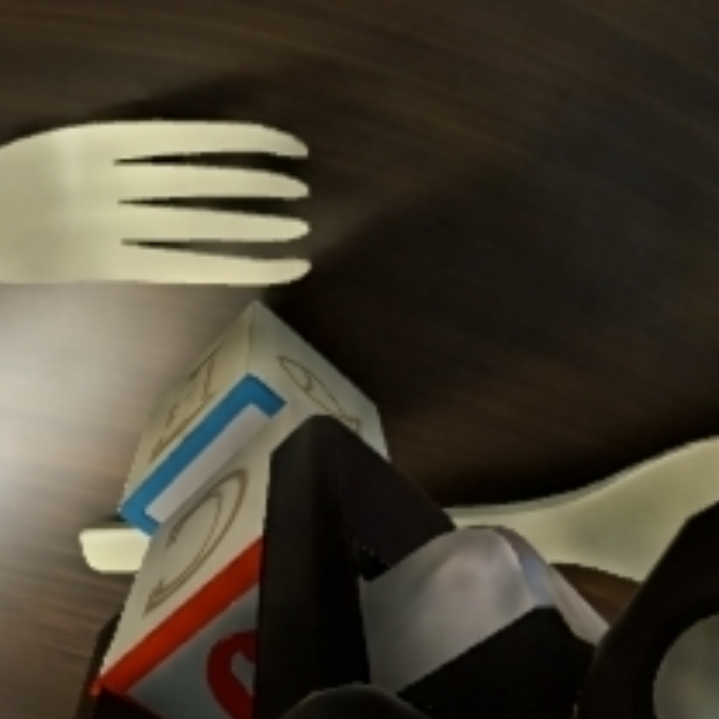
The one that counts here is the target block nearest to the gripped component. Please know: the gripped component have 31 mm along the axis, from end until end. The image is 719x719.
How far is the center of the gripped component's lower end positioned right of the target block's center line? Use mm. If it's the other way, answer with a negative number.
6.3

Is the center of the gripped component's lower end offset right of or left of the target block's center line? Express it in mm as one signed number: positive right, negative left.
6.3

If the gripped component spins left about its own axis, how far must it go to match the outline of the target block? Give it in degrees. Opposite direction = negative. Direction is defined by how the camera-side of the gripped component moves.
0

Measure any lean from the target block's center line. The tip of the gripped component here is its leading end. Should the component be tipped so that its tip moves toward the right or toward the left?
Its tip should move toward the left.

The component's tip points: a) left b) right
b

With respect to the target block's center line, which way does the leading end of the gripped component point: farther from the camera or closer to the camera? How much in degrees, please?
Farther, 4°

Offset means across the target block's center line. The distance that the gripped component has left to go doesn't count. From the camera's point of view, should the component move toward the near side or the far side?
Toward the near side.
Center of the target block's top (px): x=256, y=511
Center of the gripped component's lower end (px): x=301, y=537
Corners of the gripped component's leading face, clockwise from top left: x=151, y=532, x=295, y=392, x=454, y=543, x=305, y=651
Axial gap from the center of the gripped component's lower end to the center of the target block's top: 3.4 mm
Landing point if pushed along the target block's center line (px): x=301, y=521
